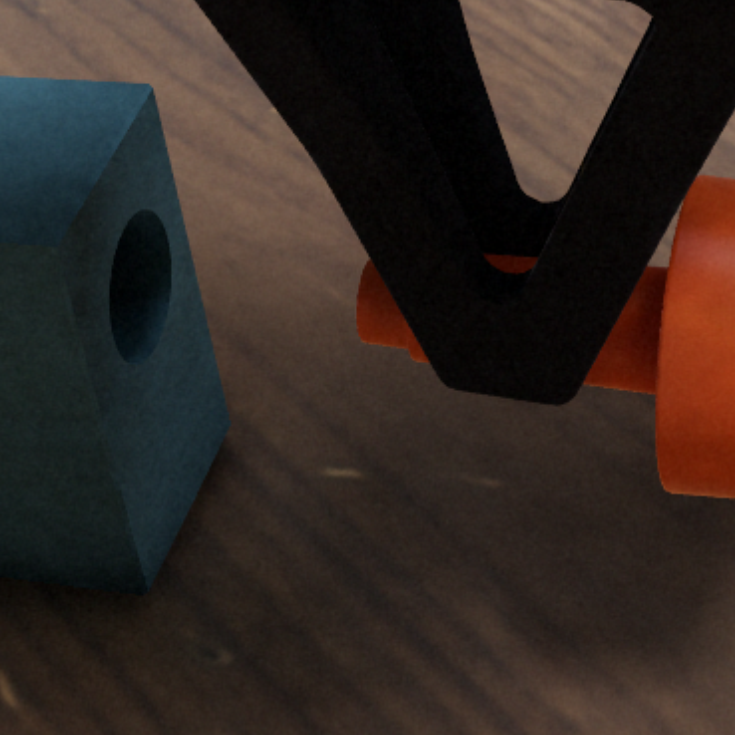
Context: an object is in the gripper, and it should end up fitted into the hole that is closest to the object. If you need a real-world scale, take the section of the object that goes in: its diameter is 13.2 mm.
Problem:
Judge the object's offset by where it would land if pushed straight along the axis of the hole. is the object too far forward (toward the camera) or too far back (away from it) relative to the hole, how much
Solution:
too far forward, 10 mm
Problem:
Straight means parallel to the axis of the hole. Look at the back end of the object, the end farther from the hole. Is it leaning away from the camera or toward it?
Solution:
Away
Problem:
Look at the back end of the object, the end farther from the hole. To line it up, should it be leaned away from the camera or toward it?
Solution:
Toward it
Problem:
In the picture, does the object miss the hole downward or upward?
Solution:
It misses upward in the picture.
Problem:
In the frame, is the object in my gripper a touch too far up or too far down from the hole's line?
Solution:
up
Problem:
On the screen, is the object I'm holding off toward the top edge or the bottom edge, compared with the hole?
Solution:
top
